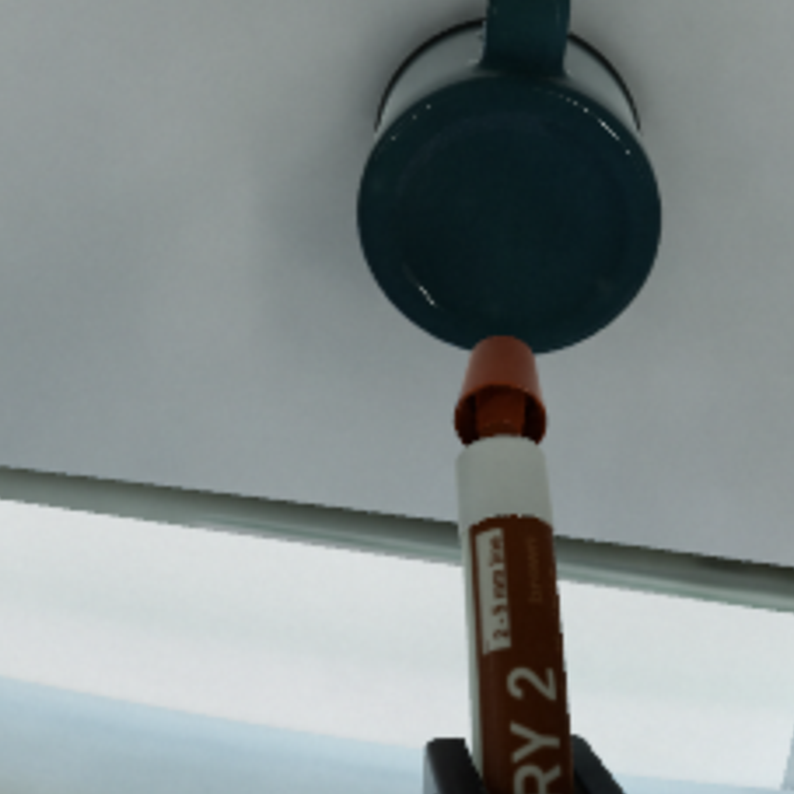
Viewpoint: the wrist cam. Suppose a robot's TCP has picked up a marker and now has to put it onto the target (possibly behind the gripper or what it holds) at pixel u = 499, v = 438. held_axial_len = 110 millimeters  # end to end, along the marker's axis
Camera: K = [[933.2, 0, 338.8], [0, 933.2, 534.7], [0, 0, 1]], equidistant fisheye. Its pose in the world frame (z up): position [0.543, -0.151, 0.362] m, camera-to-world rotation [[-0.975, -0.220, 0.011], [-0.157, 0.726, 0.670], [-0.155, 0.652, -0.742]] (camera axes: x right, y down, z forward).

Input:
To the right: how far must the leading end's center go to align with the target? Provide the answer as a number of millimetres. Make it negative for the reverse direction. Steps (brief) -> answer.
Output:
Leading end at (499, 459), target at (499, 438)
Gap along the axis ≈ 4.6 mm
Pushed straight on, it lands at (500, 445)
Its miss has a component of 0.7 px to the right
Scale that way ≈ 5.12 px/mm
Offset = 0.7 / 5.12 = 0.1 mm
=> -0.1

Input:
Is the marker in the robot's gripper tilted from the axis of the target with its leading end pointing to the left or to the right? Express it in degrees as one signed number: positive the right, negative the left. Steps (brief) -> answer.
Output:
Leading end at (499, 459)
50 mm back along its center line: (521, 713)
If it were straight, that would be at (490, 654)
The difference has a component of 36.1 px to the right
At about 6.22 px/mm, that's 36.1 / 6.22 = 5.8 mm
Its back end leans asin(5.8 / 50) = 7° that way, so its leading end points to the left
=> -7

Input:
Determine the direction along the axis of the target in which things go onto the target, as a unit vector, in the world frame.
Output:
[0.00, 0.00, -1.00]

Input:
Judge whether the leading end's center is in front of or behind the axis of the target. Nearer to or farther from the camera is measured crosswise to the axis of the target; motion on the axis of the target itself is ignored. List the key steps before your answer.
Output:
Leading end at (499, 459), target at (499, 438)
Gap along the axis ≈ 4.6 mm
Pushed straight on, it lands at (500, 445)
Its miss has a component of 6.4 px away from the viewer
Scale that way ≈ 4.21 px/mm
Offset = 6.4 / 4.21 = 1.5 mm
=> behind

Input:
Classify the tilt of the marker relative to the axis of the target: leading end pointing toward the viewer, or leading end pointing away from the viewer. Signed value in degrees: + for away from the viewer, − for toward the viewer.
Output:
-22

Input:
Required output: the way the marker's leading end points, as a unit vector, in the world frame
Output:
[0.20, -0.34, -0.92]

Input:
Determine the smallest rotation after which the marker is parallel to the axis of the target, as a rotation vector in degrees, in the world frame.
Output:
[20, 12, 0]

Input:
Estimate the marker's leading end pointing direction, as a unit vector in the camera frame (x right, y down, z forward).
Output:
[0.00, -0.89, 0.46]

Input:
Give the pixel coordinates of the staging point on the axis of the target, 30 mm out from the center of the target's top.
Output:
(495, 540)
